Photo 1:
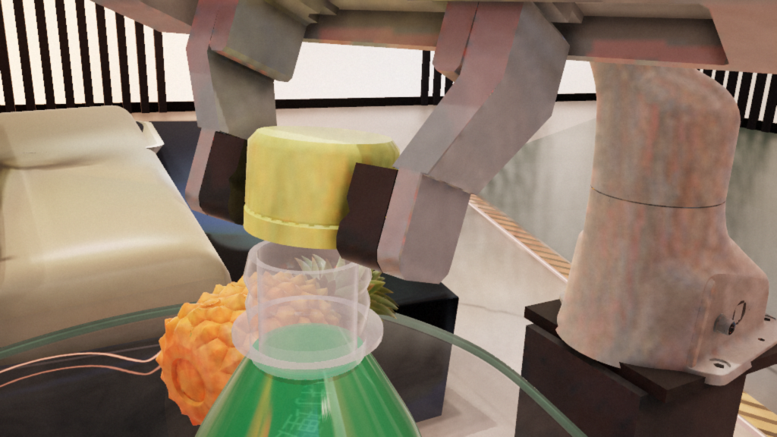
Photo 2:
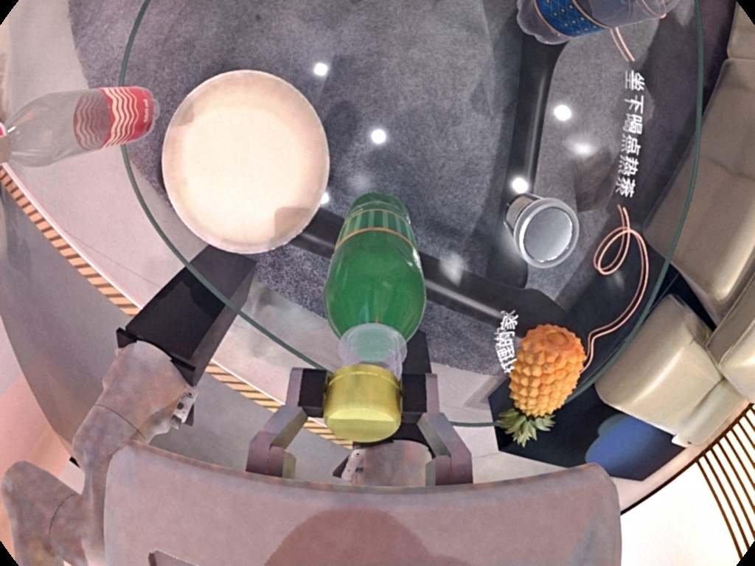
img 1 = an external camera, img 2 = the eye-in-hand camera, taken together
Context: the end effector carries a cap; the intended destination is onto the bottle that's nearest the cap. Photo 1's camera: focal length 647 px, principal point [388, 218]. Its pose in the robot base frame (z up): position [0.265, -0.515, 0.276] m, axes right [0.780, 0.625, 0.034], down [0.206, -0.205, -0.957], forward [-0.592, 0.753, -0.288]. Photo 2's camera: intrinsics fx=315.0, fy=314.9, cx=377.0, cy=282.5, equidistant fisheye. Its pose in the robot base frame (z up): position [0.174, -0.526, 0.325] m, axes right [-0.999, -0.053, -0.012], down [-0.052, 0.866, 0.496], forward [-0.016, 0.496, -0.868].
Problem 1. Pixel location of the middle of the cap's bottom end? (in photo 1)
[320, 227]
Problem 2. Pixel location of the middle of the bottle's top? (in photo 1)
[308, 252]
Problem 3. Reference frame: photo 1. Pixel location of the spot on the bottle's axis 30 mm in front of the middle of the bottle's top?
[308, 110]
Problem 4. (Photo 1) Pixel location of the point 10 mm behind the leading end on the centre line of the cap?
[322, 179]
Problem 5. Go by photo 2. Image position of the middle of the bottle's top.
[371, 377]
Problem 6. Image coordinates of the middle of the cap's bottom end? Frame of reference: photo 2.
[363, 388]
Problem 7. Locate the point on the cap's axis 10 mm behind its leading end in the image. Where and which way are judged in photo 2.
[362, 407]
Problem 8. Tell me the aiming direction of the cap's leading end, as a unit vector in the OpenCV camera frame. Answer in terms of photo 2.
[0.02, -0.56, 0.83]
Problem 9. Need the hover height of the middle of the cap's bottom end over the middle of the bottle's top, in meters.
0.006
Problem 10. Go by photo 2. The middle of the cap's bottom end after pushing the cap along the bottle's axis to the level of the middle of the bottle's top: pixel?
[364, 377]
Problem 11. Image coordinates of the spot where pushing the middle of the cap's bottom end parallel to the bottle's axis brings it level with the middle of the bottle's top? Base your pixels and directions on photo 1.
[320, 255]
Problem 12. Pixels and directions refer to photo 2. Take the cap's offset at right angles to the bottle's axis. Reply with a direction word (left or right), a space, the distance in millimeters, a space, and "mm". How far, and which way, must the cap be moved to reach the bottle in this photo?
right 3 mm
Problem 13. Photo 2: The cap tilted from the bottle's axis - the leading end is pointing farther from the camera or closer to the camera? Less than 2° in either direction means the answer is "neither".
Closer
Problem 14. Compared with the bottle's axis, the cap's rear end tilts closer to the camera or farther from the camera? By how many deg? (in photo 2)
4° farther
